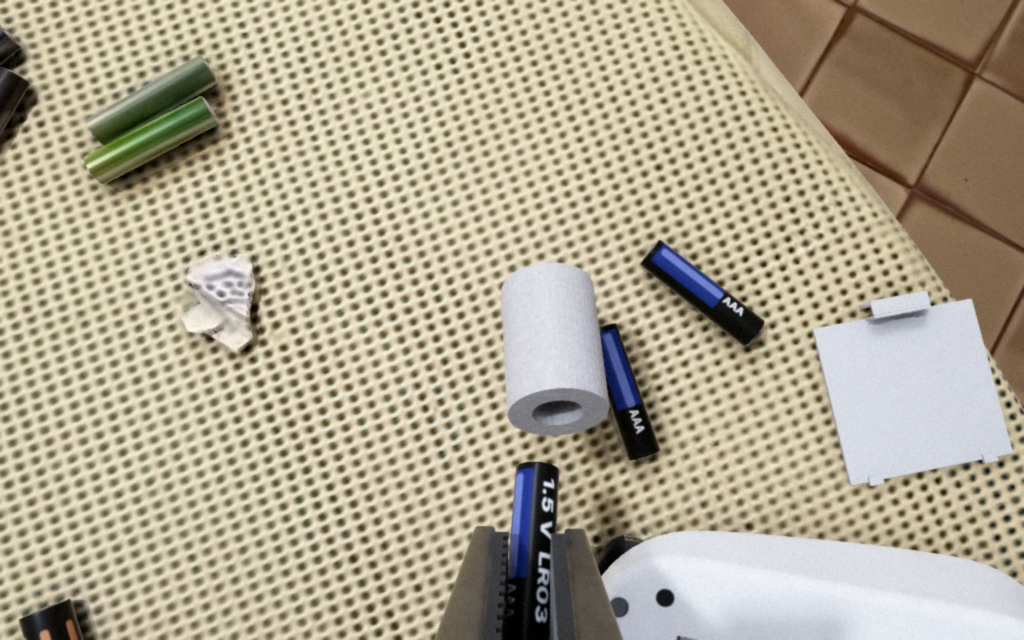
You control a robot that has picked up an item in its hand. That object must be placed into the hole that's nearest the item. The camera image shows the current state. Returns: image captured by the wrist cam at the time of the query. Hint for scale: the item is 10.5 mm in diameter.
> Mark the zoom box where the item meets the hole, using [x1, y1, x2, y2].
[320, 260, 640, 580]
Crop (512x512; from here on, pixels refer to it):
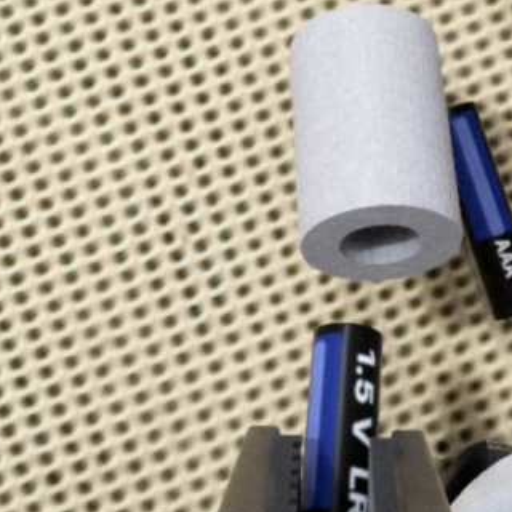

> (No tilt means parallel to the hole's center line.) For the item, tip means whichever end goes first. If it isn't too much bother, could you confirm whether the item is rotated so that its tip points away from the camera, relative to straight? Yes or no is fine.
No

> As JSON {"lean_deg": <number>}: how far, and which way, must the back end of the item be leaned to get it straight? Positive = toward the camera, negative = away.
{"lean_deg": 4.1}

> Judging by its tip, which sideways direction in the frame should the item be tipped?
Left

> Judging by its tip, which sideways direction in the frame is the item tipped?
Right

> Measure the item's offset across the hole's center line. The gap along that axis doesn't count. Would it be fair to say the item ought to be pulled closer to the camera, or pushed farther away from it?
pulled
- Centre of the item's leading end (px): [348, 331]
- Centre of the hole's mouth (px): [381, 245]
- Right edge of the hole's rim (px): [423, 241]
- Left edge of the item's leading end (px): [313, 329]
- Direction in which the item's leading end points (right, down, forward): [0.08, -0.86, 0.50]
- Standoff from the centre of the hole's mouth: 10.4 mm
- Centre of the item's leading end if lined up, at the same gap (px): [386, 308]
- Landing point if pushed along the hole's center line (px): [344, 269]
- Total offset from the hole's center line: 9.4 mm
